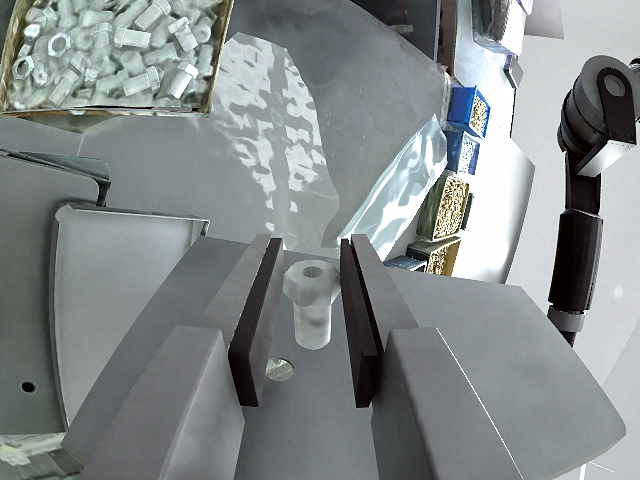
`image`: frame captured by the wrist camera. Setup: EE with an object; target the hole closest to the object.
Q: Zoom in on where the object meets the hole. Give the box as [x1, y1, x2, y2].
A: [180, 230, 370, 420]
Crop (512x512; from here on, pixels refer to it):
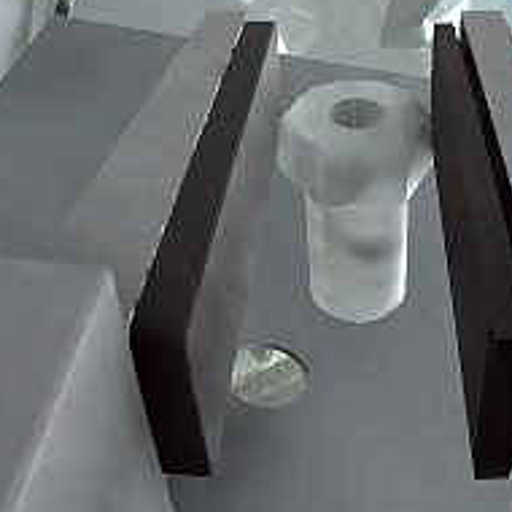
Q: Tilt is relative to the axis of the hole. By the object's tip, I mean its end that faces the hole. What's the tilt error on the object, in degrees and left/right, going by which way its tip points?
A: 10.1° right
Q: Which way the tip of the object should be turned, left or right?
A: It should be turned to the left.
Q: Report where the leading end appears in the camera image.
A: (357, 292)
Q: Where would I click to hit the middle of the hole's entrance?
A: (266, 374)
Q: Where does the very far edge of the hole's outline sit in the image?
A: (273, 344)
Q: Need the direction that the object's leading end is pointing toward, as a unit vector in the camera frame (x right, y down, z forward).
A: [-0.01, 0.90, 0.44]
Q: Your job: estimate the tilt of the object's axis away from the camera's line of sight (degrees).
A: 45.3
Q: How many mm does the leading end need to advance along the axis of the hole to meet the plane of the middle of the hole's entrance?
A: 20.2 mm
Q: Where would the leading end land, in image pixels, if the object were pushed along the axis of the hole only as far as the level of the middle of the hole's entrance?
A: (332, 394)
